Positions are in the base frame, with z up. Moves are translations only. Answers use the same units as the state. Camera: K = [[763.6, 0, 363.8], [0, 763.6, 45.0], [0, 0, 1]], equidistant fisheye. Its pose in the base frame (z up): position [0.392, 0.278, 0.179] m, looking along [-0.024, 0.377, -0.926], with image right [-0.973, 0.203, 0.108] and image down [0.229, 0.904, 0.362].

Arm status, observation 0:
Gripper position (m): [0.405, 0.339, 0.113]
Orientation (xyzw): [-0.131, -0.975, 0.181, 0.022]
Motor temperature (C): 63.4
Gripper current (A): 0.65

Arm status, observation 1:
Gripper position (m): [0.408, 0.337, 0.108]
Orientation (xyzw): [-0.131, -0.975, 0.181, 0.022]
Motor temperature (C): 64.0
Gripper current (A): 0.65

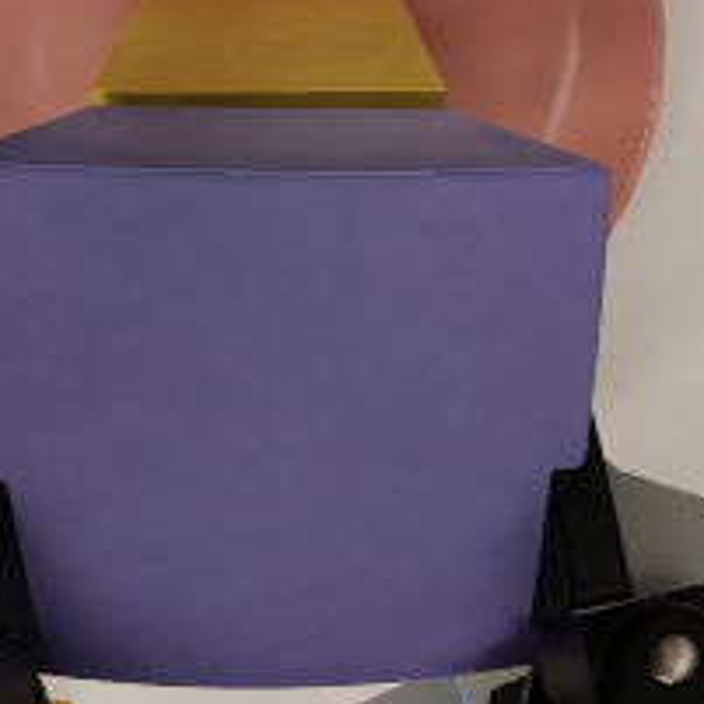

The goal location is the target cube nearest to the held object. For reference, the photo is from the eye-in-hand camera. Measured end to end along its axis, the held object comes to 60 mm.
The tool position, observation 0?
[0.405, 0.339, 0.113]
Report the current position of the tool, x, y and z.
[0.408, 0.337, 0.108]
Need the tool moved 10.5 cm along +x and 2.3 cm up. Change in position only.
[0.105, 0.000, 0.023]
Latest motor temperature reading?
64.0 C
